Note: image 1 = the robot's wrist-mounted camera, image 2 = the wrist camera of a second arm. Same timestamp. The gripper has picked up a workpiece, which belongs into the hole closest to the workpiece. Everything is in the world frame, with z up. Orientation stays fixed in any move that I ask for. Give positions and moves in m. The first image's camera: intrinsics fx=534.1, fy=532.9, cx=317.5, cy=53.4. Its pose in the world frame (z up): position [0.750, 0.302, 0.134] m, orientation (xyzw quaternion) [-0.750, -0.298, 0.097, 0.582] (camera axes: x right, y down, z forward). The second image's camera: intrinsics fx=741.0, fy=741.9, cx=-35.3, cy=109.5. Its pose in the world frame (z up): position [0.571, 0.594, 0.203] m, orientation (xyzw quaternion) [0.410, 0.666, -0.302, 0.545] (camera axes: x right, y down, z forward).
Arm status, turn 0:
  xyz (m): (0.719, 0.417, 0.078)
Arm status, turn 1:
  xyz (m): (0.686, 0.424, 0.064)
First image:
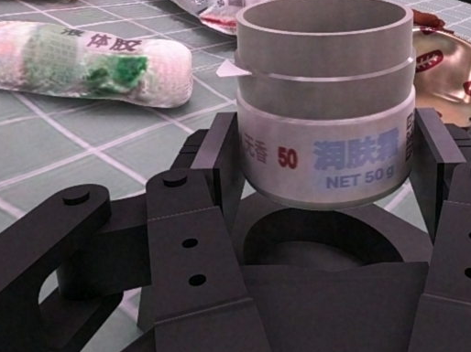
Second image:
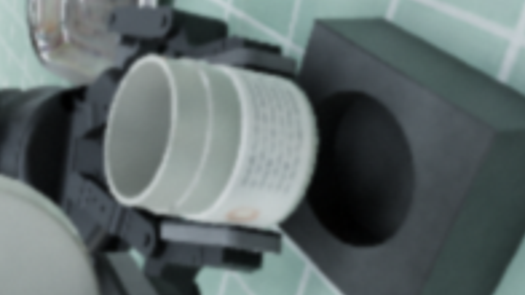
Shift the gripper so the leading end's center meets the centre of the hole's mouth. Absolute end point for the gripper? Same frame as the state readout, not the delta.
(0.692, 0.427, 0.034)
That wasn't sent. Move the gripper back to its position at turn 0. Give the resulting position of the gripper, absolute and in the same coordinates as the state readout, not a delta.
(0.719, 0.417, 0.078)
